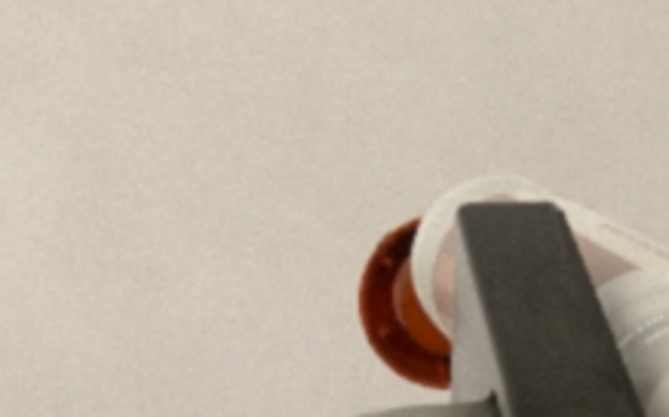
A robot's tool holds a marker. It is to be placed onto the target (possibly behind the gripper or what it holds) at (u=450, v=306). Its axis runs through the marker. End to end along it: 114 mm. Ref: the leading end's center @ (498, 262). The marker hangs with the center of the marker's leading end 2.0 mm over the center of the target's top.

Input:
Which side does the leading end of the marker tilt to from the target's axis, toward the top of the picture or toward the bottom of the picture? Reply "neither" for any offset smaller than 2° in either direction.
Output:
neither

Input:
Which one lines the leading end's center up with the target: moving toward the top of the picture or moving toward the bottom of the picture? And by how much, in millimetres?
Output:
4.6 mm down

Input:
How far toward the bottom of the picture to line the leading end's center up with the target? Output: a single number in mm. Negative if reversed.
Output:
4.6

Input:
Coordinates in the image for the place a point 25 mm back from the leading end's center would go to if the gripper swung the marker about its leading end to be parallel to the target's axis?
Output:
(519, 287)

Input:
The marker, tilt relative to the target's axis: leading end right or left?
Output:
Left

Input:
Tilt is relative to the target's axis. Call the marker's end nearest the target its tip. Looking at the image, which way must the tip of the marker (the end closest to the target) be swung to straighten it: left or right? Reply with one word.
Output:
right

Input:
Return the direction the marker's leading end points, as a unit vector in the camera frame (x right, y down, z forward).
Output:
[-0.06, -0.01, 1.00]

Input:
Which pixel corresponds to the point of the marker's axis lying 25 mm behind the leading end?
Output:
(537, 292)

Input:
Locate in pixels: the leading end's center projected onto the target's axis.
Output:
(451, 308)

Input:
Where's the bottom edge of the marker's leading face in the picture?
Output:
(498, 350)
